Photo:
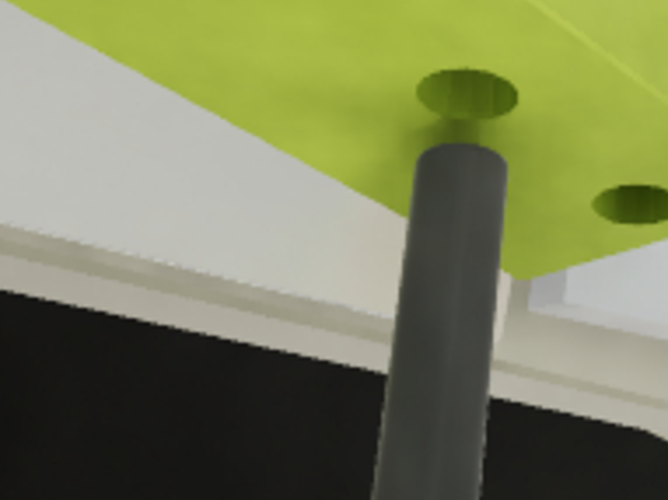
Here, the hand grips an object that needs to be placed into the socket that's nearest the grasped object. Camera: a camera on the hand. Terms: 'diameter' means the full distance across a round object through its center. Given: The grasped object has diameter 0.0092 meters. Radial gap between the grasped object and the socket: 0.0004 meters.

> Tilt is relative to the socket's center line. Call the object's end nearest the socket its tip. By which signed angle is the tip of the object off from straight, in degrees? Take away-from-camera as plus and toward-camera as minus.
-2.1°
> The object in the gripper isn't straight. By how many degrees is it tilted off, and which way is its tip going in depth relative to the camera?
2.1°, tip toward the camera
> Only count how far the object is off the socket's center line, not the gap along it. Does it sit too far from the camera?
Yes.
